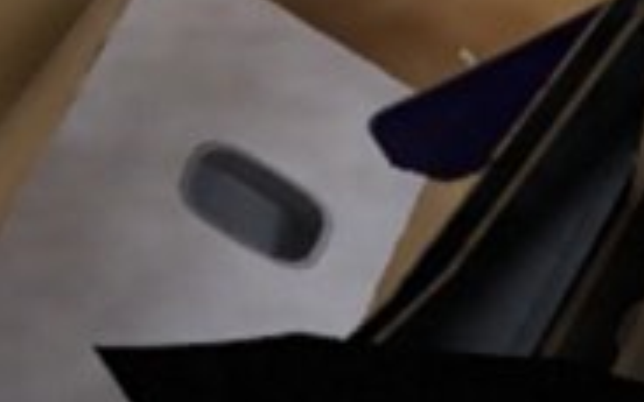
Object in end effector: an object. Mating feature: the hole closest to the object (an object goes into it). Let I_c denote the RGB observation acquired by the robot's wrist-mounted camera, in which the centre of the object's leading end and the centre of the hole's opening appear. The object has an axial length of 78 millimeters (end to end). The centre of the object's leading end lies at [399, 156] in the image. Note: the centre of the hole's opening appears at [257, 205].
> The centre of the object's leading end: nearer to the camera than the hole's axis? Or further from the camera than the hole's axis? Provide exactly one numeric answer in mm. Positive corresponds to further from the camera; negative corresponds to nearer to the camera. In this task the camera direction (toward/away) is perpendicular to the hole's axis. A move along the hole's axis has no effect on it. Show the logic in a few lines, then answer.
Leading end at [399, 156], hole at [257, 205]
Gap along the axis ≈ 33.8 mm
Pushed straight in, it lands at [280, 200]
Its miss has a component of 23.7 px further from the camera
Scale that way ≈ 8.27 px/mm
Offset = 23.7 / 8.27 = 2.9 mm
Final answer: +2.9
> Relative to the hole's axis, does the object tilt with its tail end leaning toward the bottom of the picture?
no
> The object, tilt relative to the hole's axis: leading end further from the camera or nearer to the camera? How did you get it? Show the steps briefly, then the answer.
If it were straight, the object would be seen about 25° from end-on
It's seen about 35° from end-on
Its tail end leans 35 - 25 = 10° further from the camera, so its leading end points nearer to the camera
Final answer: nearer
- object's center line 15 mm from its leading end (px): [485, 116]
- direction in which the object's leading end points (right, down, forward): [-0.49, 0.36, 0.79]
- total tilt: 10°
